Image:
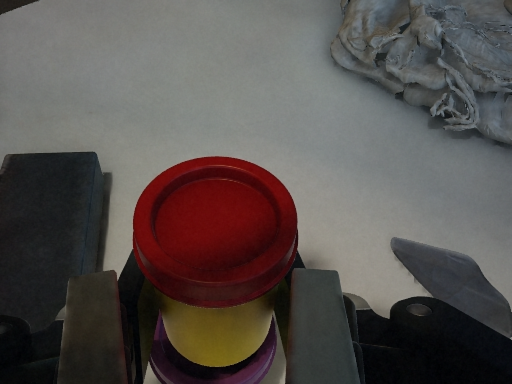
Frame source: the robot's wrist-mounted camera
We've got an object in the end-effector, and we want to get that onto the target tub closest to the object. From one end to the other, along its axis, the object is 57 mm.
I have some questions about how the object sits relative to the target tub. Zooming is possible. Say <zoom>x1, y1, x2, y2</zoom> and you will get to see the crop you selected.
<zoom>100, 124, 360, 384</zoom>
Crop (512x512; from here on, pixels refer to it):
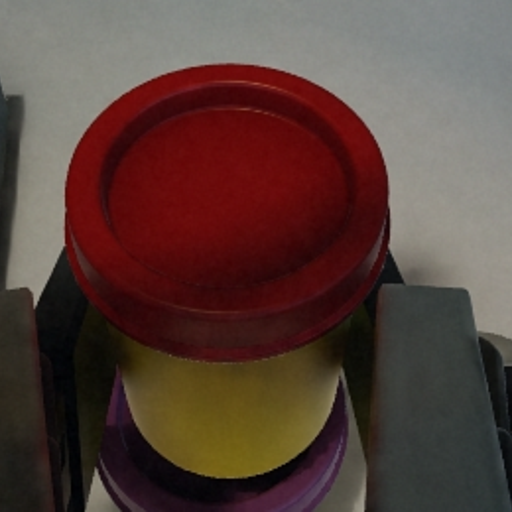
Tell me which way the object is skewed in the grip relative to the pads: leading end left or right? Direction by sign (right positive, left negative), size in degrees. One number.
-0.9
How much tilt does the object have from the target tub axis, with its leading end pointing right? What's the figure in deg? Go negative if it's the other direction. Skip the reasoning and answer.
-0.1
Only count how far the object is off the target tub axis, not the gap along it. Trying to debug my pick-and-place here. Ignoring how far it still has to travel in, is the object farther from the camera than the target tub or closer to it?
Closer
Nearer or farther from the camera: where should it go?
farther
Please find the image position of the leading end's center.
[232, 378]
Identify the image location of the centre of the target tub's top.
[220, 400]
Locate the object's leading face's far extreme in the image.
[228, 288]
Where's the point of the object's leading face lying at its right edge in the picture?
[335, 372]
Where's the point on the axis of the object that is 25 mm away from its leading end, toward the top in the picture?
[230, 303]
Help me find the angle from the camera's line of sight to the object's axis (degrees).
26.7°
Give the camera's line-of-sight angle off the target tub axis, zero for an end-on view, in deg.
26.6°
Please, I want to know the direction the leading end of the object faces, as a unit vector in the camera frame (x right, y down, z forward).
[-0.05, 0.65, 0.76]
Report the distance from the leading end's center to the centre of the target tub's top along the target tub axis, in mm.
14.3 mm
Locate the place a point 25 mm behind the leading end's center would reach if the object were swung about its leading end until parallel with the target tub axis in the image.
[230, 300]
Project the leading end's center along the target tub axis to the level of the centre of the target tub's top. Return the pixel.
[233, 415]
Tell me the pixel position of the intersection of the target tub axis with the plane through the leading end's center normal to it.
[218, 362]
